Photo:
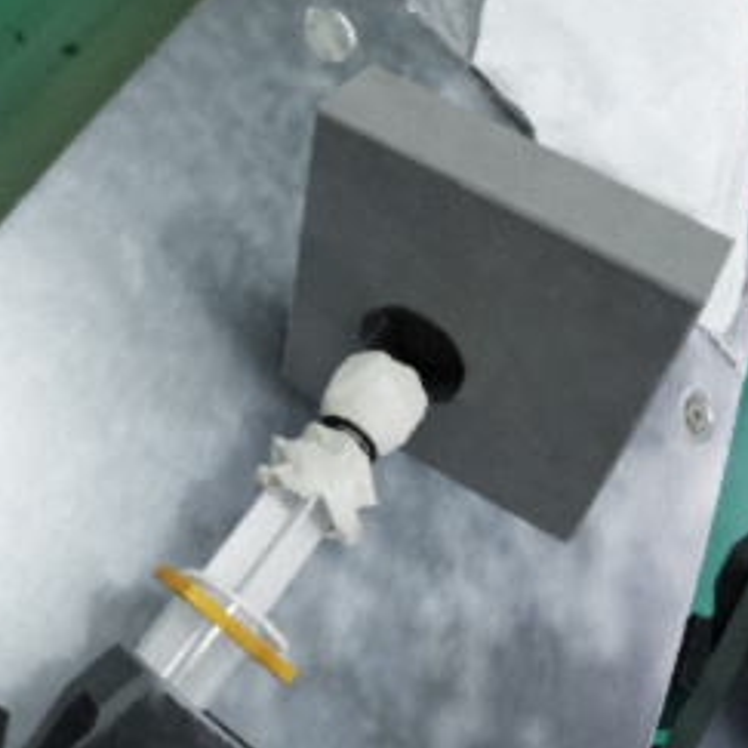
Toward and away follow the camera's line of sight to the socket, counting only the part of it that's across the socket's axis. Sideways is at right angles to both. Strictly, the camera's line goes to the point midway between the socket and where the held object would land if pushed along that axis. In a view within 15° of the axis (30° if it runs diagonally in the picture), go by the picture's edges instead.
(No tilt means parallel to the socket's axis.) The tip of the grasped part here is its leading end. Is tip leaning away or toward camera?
toward
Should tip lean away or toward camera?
away
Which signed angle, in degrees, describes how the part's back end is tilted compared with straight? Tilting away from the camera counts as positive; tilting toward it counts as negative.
+8°
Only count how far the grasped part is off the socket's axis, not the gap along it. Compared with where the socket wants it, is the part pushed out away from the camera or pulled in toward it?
Pushed out
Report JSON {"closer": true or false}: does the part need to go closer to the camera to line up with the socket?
{"closer": true}
